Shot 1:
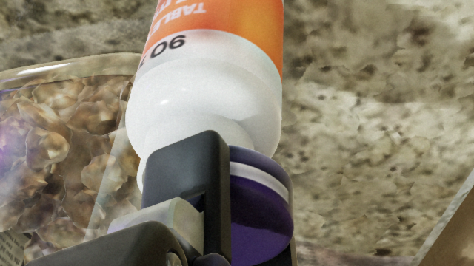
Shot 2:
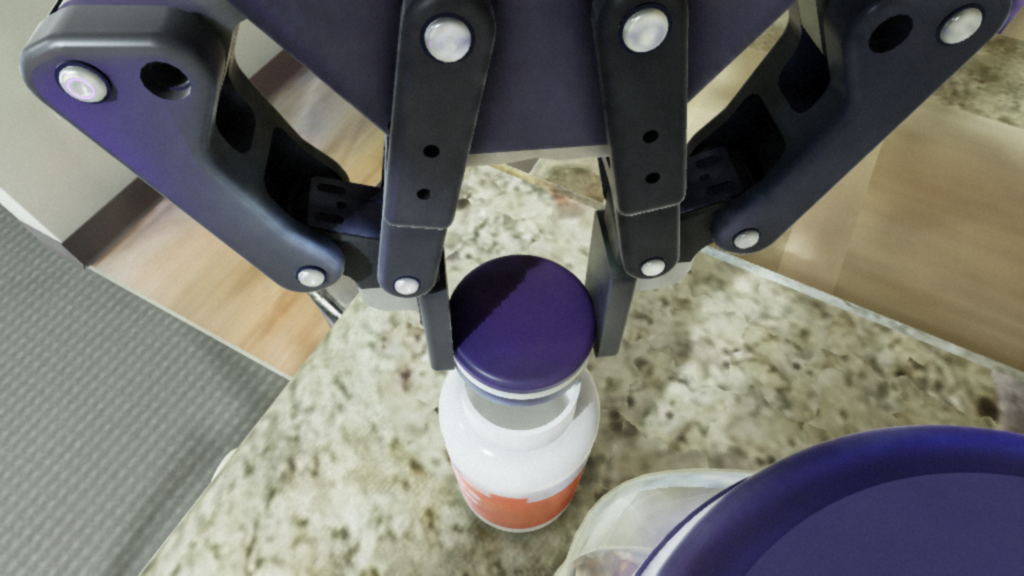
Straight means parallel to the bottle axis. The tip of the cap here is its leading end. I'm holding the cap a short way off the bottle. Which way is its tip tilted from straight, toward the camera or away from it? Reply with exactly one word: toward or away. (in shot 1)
toward
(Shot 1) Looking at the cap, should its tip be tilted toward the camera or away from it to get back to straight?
away
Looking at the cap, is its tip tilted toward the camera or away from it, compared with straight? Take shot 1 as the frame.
toward
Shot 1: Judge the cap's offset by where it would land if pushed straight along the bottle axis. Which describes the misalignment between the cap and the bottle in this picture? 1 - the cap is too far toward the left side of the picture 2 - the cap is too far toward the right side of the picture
2
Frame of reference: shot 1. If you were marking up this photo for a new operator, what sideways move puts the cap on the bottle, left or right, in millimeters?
Left, 8.7 mm
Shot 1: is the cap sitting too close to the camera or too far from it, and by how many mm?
too close to the camera, 4.4 mm
